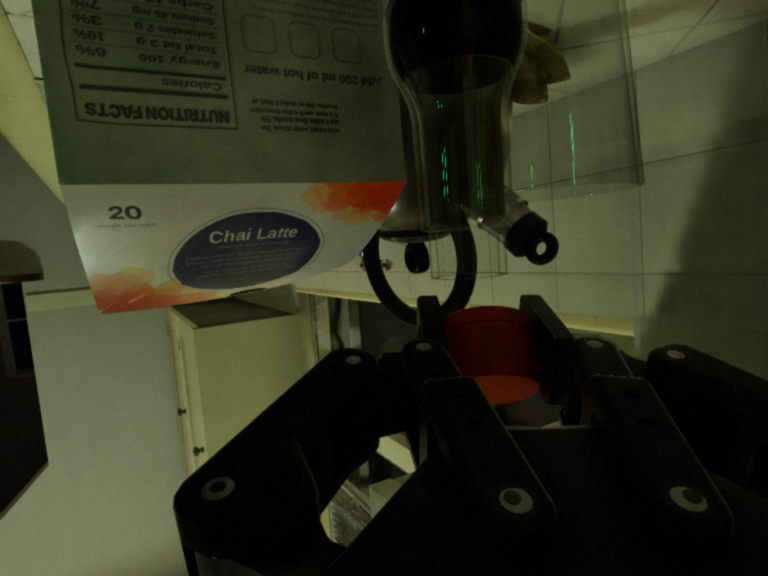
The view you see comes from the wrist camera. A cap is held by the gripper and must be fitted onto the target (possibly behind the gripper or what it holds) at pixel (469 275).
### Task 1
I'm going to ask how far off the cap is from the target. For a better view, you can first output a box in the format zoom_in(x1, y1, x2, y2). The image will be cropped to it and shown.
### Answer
zoom_in(350, 220, 540, 410)
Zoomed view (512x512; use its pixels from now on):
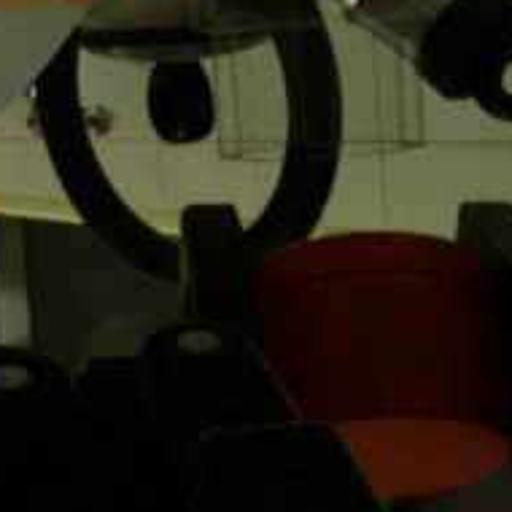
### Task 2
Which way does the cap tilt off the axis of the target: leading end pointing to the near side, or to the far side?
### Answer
Far side
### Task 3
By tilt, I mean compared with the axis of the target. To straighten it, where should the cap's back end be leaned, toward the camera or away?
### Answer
It should be leaned away from the camera.
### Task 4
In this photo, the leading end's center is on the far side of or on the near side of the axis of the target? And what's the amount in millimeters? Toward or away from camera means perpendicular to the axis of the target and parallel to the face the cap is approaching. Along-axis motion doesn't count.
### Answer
Can't tell exactly from this view: somewhere between 17 mm to the near side and 2 mm to the far side. A closer look or another angle would help.
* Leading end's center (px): [357, 287]
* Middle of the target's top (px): [320, 150]
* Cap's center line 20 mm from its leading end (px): [376, 441]
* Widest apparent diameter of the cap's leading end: 256 px
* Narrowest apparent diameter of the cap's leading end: 107 px
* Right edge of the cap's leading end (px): [487, 276]
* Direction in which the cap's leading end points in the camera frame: [-0.01, -0.86, 0.51]
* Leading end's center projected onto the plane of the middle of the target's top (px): [349, 151]
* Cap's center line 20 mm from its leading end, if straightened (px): [366, 443]
